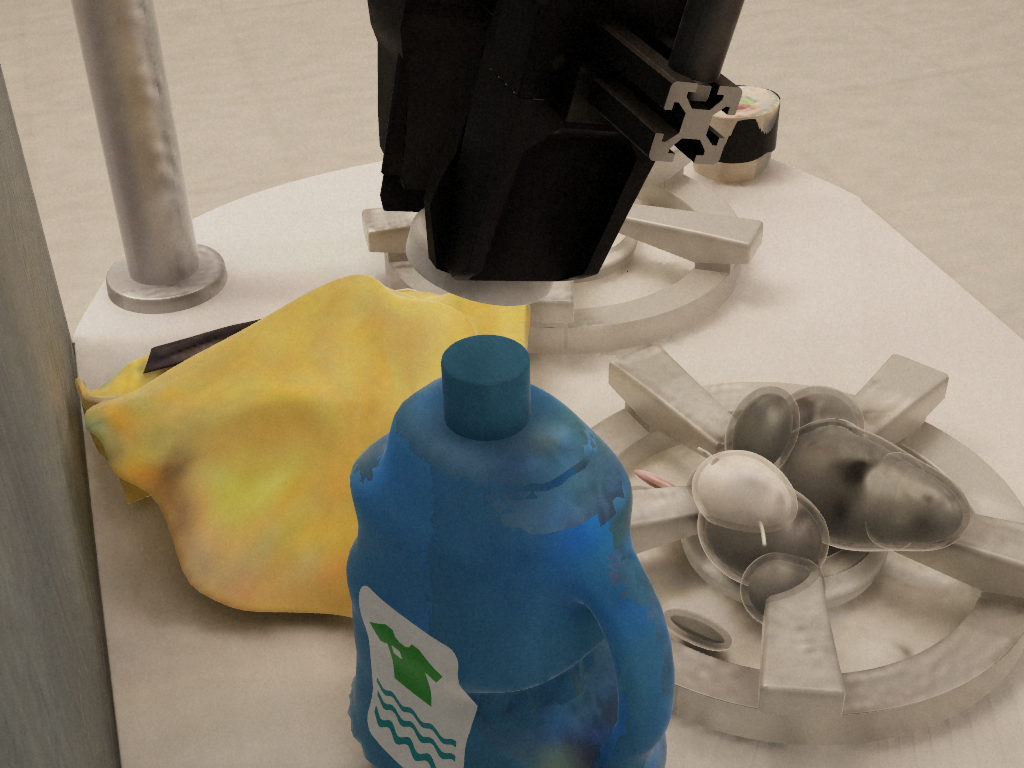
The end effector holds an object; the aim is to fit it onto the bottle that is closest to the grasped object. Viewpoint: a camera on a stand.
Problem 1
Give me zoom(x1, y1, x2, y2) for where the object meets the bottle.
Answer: zoom(370, 170, 610, 410)
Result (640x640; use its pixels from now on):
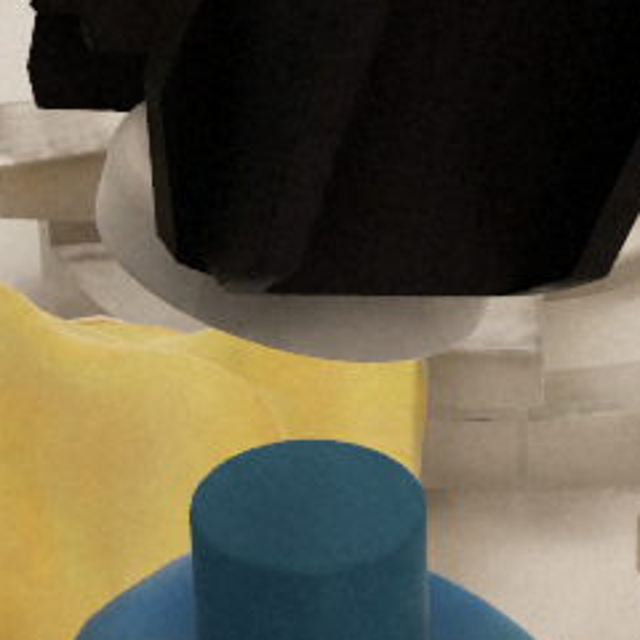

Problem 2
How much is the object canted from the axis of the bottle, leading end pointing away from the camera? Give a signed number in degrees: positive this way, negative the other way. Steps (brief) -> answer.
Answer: If it were straight, the object would be seen about 60° from end-on
It's seen about 64° from end-on
Its top leans 64 - 60 = 4° further from the camera, so its leading end points nearer to the camera
So: -4

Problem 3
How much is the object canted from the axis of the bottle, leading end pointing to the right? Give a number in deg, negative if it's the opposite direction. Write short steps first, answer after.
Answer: Leading end at (290, 260)
10 mm back along its center line: (331, 116)
If it were straight, that would be at (284, 116)
The difference has a component of 46.9 px to the right
At about 16.65 px/mm, that's 46.9 / 16.65 = 2.8 mm
Its top leans asin(2.8 / 10) = 16° that way, so its leading end points to the left
So: -16

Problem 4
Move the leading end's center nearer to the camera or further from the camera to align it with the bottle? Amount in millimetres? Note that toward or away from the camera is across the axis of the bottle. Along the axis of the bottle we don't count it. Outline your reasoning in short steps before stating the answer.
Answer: Leading end at (290, 260), bottle at (308, 500)
Gap along the axis ≈ 18.4 mm
Pushed straight on, it lands at (300, 507)
Its miss has a component of 6.5 px nearer to the camera
Scale that way ≈ 8.69 px/mm
Offset = 6.5 / 8.69 = 0.7 mm
So: Further, 0.7 mm

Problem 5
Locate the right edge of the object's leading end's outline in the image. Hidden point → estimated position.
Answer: (484, 303)

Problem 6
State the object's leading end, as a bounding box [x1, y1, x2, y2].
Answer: [92, 162, 483, 367]

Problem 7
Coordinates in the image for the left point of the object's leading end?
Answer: (92, 216)

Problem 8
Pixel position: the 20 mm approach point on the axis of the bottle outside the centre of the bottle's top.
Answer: (297, 231)

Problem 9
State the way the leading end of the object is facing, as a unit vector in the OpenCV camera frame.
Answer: [-0.26, 0.82, 0.51]

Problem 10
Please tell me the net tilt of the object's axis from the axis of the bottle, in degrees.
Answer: 17°
